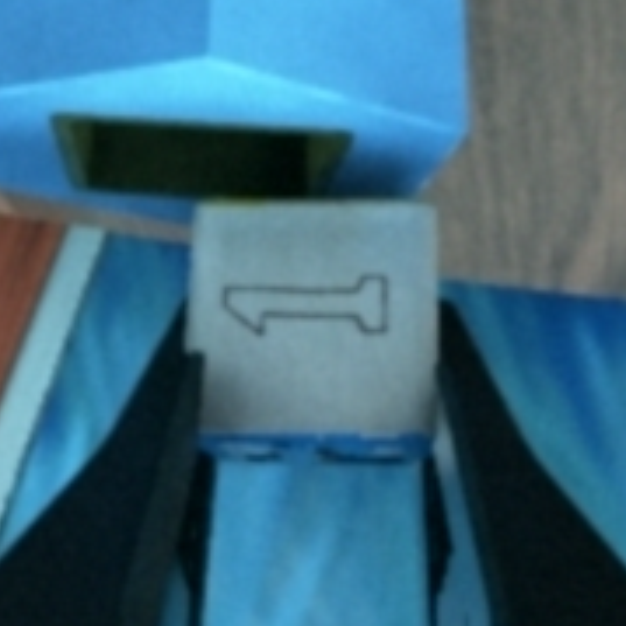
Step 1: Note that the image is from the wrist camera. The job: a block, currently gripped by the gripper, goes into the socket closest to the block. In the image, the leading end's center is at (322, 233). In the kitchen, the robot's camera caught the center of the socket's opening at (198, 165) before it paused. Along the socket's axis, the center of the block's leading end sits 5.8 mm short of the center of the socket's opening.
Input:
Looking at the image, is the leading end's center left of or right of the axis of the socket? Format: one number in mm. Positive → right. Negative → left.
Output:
17
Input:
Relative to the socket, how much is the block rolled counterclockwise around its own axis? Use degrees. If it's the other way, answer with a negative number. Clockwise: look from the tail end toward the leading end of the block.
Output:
12
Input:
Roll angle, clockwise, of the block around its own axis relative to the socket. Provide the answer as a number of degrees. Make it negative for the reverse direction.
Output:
-12
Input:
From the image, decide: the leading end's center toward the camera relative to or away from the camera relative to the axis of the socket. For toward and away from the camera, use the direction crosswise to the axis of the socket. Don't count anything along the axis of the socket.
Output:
Away
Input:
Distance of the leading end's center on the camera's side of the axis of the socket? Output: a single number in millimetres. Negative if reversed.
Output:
-11
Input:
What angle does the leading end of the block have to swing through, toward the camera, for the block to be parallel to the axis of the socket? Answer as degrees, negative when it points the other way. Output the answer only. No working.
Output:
4
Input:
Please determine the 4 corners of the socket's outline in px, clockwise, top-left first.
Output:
(67, 118), (336, 134), (305, 202), (87, 189)
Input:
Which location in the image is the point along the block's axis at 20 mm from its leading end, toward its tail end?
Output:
(319, 377)
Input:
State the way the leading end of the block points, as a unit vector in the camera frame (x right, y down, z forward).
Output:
[0.04, -0.90, 0.43]
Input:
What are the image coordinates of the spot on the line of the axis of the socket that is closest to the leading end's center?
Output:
(196, 208)
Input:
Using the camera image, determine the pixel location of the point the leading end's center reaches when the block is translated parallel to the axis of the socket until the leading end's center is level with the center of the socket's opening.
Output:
(323, 193)
